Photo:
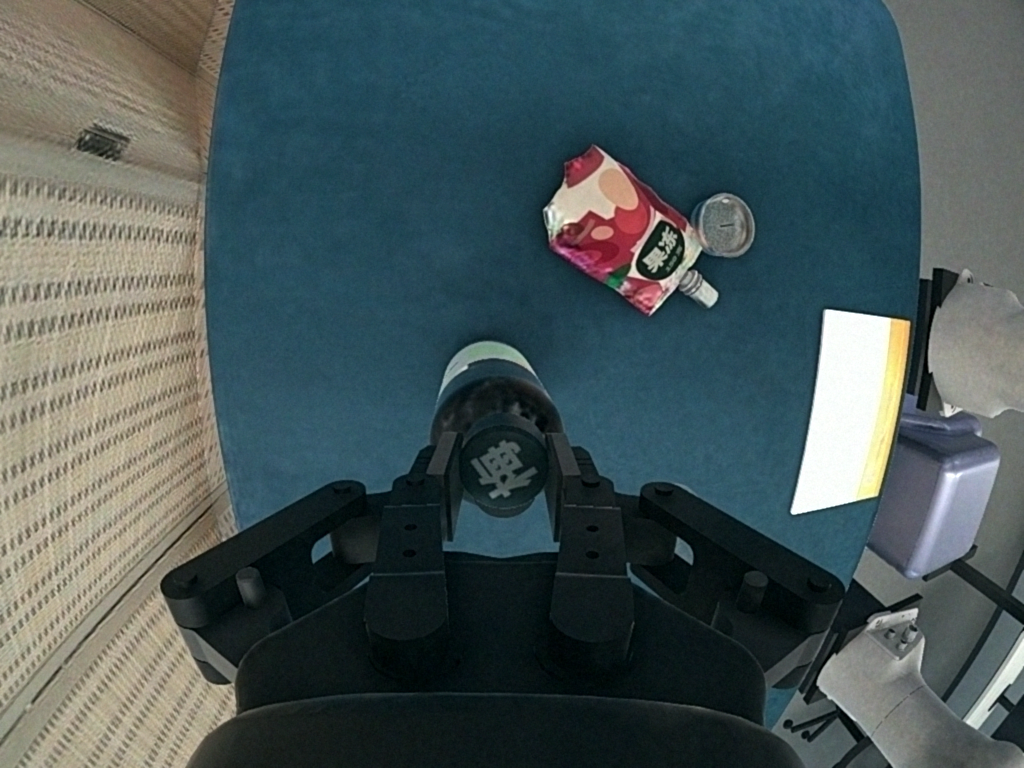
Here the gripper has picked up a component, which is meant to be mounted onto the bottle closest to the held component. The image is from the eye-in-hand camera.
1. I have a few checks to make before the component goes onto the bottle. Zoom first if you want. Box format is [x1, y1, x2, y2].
[360, 330, 630, 600]
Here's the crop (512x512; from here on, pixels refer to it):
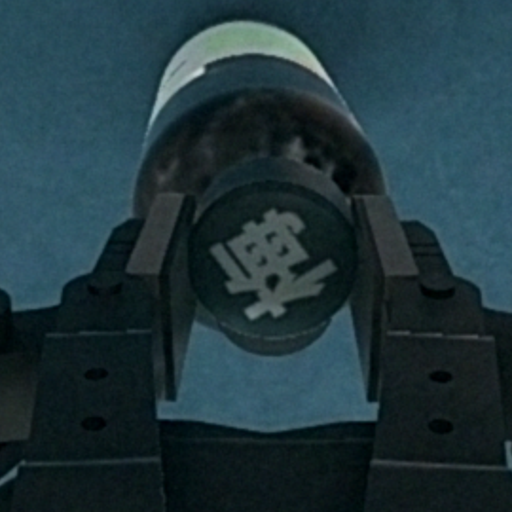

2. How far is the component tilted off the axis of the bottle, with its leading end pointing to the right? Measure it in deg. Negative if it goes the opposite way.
+5

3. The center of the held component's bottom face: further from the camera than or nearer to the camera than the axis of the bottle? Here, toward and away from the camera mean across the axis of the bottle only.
Nearer

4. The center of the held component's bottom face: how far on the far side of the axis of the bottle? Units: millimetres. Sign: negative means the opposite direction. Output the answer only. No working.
-16

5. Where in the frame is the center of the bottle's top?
(274, 304)

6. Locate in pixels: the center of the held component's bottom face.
(273, 232)

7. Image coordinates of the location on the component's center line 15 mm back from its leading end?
(272, 266)

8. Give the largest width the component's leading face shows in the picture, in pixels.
160 px

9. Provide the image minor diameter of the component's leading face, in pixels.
146 px

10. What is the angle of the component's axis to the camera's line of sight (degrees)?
23°

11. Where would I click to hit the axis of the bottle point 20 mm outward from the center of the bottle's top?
(282, 354)

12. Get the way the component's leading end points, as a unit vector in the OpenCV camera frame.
[0.00, -0.25, 0.97]

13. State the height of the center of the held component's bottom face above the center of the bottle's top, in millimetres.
3 mm

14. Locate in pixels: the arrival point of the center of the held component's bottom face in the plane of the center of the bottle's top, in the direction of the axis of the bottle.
(272, 225)
